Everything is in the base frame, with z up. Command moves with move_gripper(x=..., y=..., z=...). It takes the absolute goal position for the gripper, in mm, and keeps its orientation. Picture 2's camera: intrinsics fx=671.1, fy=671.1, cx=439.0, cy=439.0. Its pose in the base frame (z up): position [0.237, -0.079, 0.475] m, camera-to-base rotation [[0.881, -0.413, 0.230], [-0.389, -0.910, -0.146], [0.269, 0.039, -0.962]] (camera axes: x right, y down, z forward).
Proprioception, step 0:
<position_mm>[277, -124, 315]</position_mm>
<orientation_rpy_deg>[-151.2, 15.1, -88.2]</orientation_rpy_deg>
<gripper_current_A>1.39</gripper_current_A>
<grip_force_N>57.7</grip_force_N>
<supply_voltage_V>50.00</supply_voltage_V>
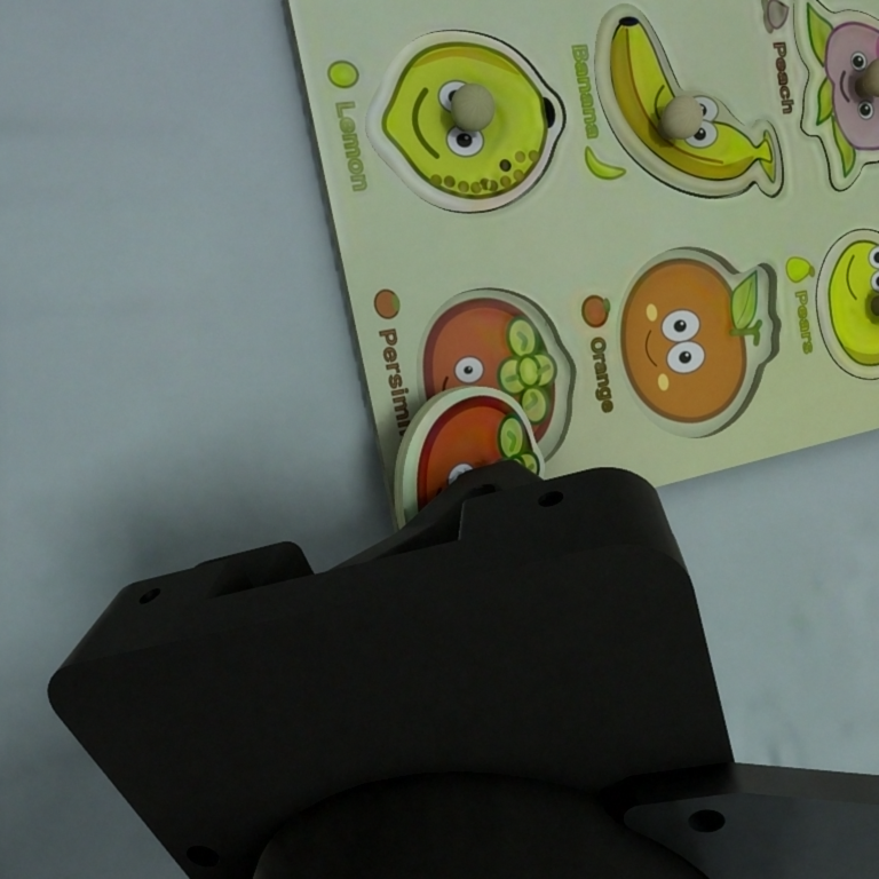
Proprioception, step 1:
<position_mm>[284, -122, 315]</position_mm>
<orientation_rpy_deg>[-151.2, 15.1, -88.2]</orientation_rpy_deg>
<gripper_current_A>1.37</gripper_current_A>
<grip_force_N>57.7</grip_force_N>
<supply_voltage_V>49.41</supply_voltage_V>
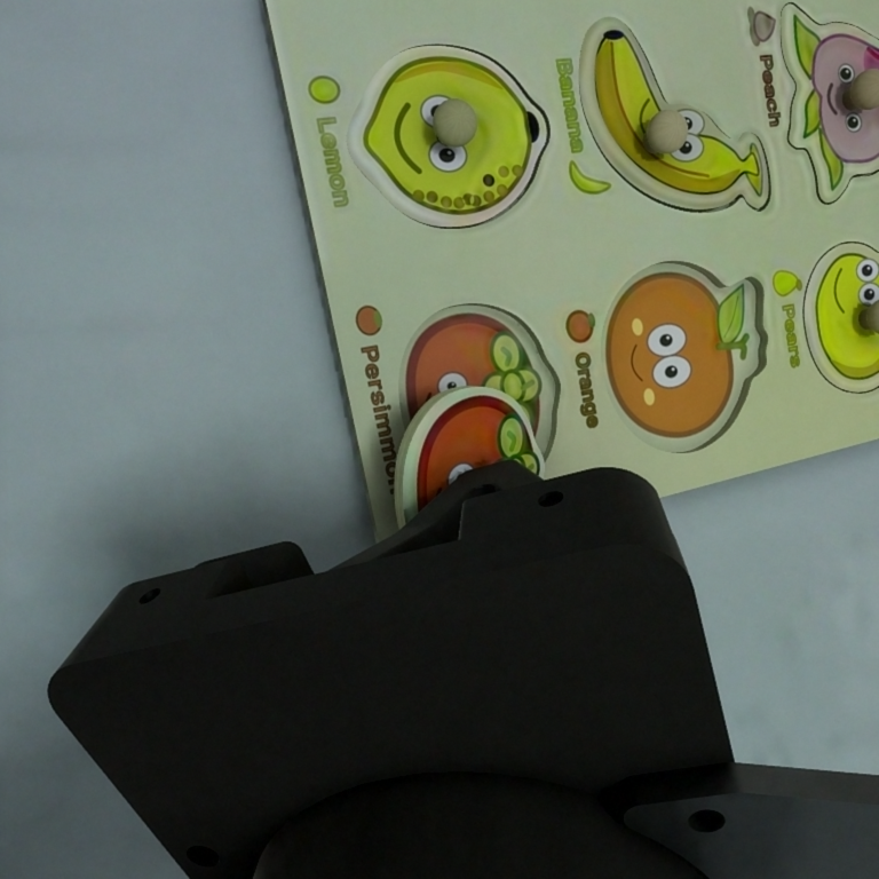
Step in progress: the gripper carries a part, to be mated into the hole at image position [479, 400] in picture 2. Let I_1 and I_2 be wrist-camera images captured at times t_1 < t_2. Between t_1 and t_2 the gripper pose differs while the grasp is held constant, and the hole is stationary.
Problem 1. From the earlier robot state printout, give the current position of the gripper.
[284, -122, 315]
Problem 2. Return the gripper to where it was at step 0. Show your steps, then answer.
Now at [284, -122, 315]
Move by [-7, -2, 0]
x: 284 - 7 = 277
y: -122 - 2 = -124
z: 315 + 0 = 315
Answer: move_gripper(x=277, y=-124, z=315)
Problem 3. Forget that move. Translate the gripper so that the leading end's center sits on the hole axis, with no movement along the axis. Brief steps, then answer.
Now at [284, -122, 315]
Move by [16, 18, 0]
x: 284 + 16 = 300
y: -122 + 18 = -104
z: 315 + 0 = 315
Answer: move_gripper(x=300, y=-104, z=315)
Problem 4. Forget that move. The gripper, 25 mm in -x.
move_gripper(x=259, y=-122, z=315)
